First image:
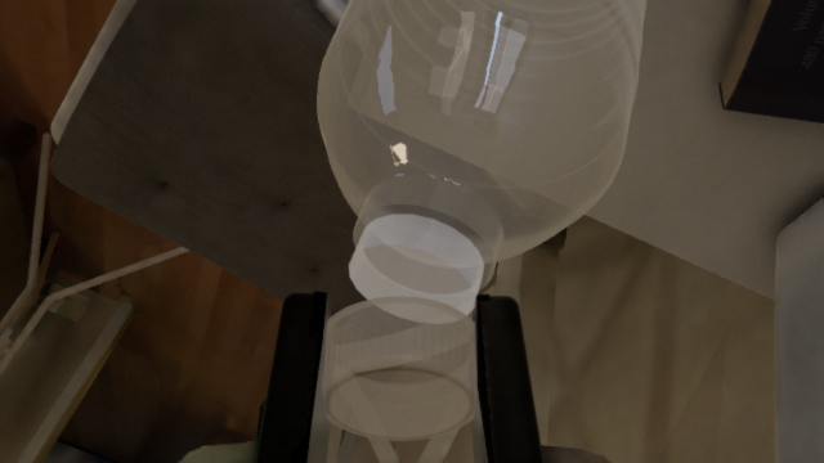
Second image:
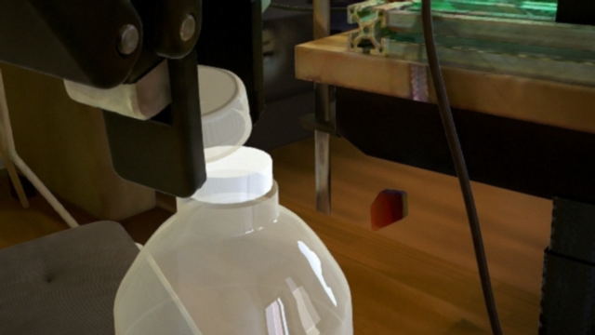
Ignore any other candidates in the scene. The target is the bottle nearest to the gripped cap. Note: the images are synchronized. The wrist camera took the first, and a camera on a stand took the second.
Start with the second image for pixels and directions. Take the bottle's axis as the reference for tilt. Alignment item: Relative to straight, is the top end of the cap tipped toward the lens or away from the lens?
The top end is tipped 16° toward the lens.
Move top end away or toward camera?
away
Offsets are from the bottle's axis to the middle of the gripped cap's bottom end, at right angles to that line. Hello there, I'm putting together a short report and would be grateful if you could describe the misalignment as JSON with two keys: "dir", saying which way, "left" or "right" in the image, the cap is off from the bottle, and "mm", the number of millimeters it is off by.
{"dir": "left", "mm": 7.3}
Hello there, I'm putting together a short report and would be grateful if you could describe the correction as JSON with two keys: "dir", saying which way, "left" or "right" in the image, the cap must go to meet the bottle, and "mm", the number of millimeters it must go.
{"dir": "right", "mm": 7.3}
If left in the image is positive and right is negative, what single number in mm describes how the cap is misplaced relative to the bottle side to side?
+7.3 mm
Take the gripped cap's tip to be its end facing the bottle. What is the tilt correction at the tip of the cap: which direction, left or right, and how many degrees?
Left, 5°
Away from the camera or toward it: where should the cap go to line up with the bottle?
Toward it
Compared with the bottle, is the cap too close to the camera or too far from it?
Too far
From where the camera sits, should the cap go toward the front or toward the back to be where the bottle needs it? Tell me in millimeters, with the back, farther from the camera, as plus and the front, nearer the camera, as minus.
-4.5 mm
